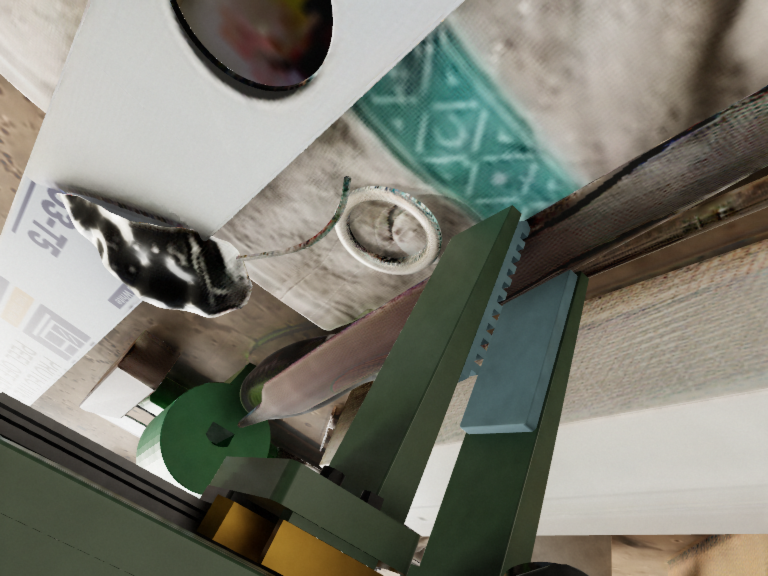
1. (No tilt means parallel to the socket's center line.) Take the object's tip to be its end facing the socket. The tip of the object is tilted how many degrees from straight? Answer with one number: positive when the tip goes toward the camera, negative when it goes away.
+2°
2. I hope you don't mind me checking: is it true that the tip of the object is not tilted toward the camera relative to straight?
No
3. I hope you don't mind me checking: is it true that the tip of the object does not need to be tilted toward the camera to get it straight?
Yes
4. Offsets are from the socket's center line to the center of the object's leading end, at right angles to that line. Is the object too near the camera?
No
